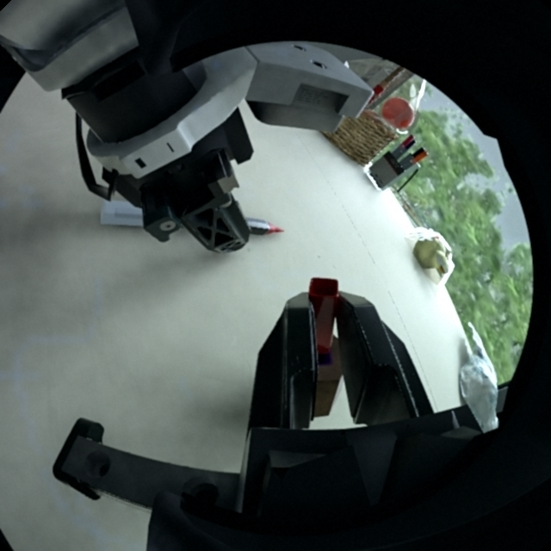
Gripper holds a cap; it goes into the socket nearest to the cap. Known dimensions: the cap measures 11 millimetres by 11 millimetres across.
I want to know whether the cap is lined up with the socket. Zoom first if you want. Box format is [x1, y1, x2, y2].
[260, 280, 380, 400]
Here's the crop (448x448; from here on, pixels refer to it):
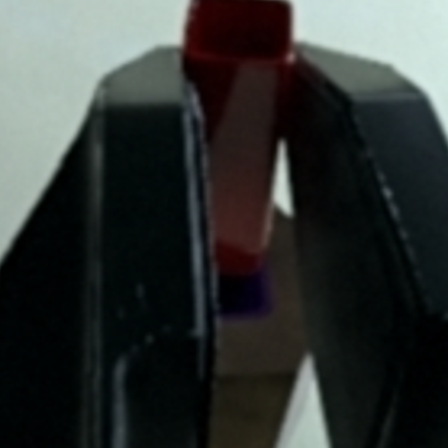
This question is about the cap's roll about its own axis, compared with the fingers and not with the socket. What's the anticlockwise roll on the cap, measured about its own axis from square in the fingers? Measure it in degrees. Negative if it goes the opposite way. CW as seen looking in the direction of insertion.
-10
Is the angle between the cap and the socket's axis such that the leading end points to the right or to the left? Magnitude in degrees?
2 degrees right
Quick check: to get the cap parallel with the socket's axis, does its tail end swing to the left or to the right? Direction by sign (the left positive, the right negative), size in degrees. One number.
-2
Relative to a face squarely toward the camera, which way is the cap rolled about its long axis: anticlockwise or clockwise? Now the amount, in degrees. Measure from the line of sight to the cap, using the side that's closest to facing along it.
2 degrees clockwise
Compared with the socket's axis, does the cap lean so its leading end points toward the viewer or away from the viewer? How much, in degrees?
4 degrees away
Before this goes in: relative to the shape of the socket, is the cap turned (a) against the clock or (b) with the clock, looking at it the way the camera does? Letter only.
b
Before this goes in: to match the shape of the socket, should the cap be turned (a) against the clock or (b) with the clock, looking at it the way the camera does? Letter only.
a
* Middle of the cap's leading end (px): [221, 244]
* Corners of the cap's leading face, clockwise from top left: [186, 209], [265, 216], [259, 280], [175, 272]
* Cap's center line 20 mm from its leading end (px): [231, 131]
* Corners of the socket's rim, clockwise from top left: [159, 241], [253, 238], [266, 312], [166, 316]
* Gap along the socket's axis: 6.7 mm
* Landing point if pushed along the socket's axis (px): [216, 277]
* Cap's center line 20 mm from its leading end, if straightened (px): [238, 123]
